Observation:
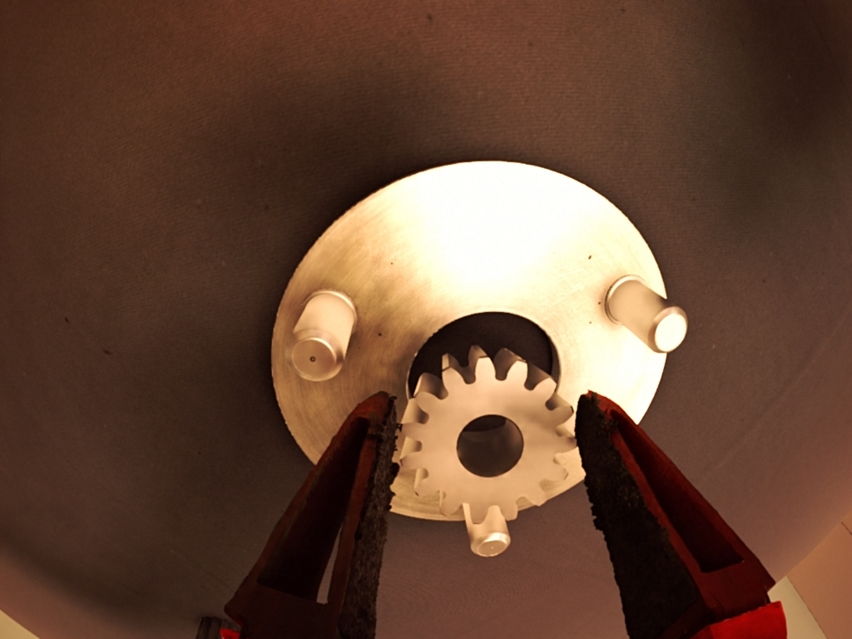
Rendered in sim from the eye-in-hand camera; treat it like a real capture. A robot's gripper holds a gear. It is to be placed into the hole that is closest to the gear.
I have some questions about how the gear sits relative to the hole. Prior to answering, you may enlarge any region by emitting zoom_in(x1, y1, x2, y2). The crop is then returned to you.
zoom_in(240, 230, 610, 600)
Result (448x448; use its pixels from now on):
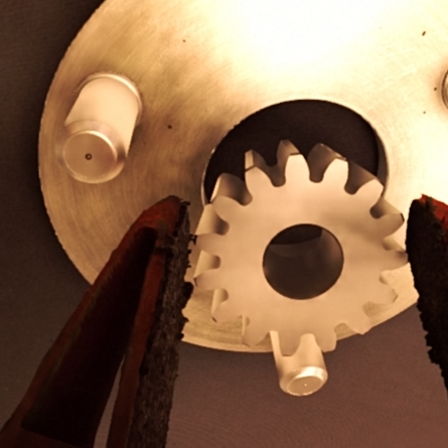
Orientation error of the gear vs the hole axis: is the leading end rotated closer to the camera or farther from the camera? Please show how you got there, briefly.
Leading end at (291, 227)
20 mm back along its center line: (300, 254)
If it were straight, that would be at (308, 284)
The difference has a component of 26.1 px closer to the camera
At about 3.47 px/mm, that's 26.1 / 3.47 = 7.5 mm
Its back end leans asin(7.5 / 20) = 22° that way, so its leading end points farther from the camera
=> farther
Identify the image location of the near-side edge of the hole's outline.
(271, 105)
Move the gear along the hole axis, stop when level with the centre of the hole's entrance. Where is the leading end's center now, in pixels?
(281, 193)
